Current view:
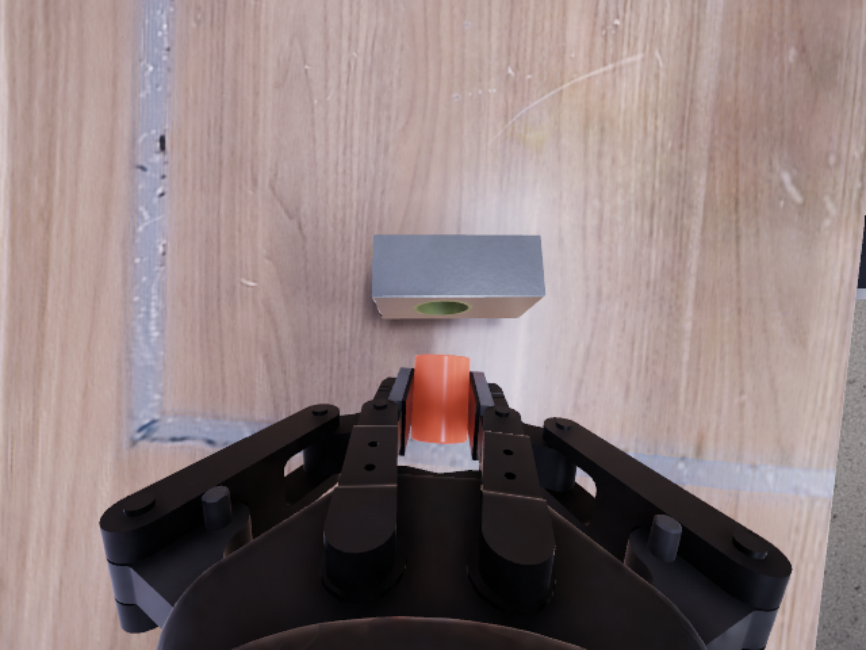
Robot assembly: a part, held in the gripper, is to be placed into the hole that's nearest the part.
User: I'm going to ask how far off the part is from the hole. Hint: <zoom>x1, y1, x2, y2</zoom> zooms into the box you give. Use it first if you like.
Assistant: <zoom>320, 260, 540, 480</zoom>
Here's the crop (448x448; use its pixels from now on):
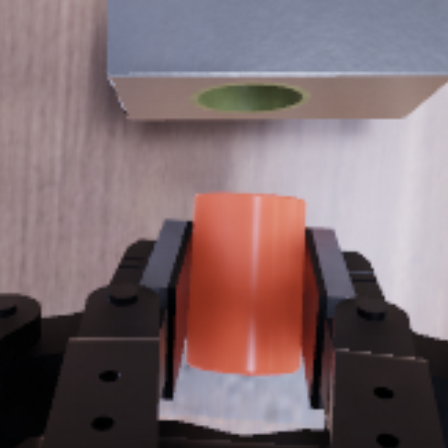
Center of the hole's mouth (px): (250, 99)
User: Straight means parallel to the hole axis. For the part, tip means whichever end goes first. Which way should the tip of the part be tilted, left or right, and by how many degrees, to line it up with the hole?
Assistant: Left, 4 degrees
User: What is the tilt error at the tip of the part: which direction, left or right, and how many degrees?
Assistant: Right, 4°
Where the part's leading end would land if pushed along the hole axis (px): (248, 83)
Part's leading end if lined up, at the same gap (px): (252, 205)
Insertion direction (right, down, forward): [-0.01, -0.98, 0.21]
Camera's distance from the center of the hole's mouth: 17.7 cm
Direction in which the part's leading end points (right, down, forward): [0.05, -0.98, 0.18]
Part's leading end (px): (250, 198)
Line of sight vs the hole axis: 75 degrees
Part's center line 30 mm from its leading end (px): (244, 338)
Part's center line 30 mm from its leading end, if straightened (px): (253, 338)
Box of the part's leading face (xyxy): [194, 192, 306, 204]
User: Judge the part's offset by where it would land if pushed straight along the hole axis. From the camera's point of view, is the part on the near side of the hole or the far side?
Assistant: The near side.
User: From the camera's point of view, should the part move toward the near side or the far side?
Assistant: Toward the far side.
